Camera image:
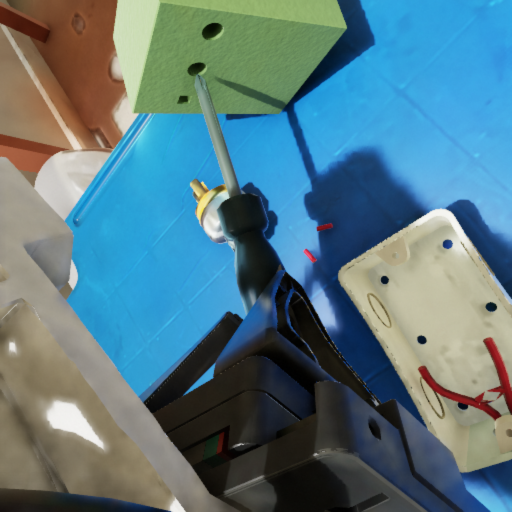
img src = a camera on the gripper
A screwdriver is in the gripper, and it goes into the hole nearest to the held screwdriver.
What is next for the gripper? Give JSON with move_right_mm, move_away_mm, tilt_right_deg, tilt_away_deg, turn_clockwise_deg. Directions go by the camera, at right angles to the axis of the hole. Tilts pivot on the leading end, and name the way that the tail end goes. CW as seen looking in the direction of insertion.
{"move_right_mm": 0.5, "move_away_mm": -0.2, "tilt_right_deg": -1, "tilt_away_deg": 0, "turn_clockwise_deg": 0}
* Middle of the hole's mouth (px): (197, 69)
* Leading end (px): (197, 74)
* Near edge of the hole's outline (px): (195, 62)
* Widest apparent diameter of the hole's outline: 20 px
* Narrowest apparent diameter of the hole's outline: 13 px
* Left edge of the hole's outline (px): (187, 72)
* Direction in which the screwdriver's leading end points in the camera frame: [-0.30, -0.94, 0.18]
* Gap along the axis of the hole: 2.7 mm
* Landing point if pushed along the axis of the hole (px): (196, 70)
